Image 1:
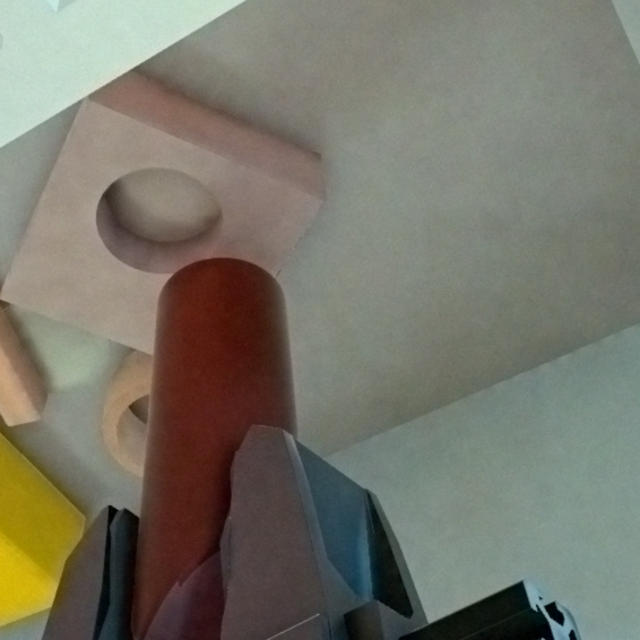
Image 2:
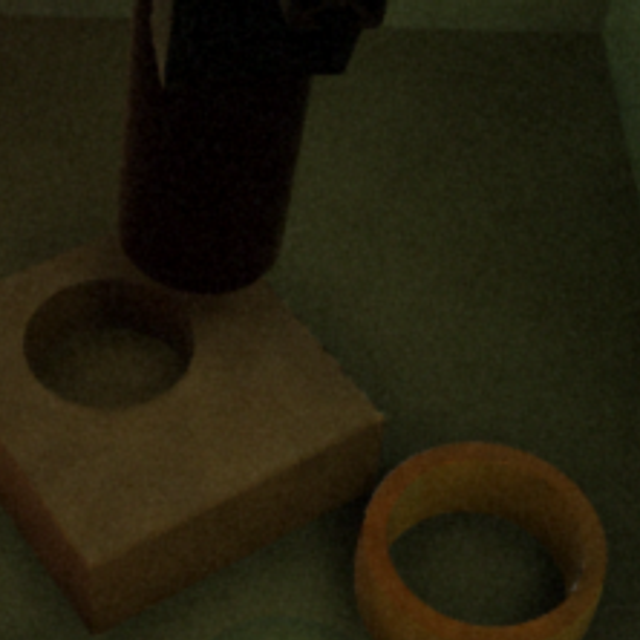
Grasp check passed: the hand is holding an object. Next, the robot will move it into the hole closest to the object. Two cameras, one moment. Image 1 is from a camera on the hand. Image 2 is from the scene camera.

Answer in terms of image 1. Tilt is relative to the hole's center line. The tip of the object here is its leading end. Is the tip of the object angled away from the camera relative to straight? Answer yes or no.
no
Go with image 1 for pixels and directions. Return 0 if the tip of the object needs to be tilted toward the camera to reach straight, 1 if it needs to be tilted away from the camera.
1
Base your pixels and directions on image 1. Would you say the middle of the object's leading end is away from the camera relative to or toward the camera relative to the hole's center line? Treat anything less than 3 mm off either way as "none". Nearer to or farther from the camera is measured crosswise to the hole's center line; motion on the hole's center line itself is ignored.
Away
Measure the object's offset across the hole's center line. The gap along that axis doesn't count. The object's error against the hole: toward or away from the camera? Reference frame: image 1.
Away
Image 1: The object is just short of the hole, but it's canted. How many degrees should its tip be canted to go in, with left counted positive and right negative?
-2°
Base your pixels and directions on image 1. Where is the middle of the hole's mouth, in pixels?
[159, 222]
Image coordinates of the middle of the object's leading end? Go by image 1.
[222, 305]
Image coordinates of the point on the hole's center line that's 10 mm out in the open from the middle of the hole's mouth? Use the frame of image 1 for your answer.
[155, 248]
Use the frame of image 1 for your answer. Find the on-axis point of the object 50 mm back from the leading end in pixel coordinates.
[223, 514]
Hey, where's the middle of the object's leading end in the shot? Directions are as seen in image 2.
[199, 233]
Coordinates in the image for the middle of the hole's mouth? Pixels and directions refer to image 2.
[109, 341]
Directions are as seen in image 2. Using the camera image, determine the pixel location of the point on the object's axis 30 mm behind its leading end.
[217, 96]
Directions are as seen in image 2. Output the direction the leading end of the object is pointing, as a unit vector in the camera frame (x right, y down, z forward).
[-0.18, 0.58, 0.80]
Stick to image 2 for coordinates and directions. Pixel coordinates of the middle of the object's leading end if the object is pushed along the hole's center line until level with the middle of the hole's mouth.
[198, 308]
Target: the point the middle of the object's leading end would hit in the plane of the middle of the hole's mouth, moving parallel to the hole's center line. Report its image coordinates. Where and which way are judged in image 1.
[224, 253]
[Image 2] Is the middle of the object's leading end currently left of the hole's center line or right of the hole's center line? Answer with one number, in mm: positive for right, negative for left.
14.9
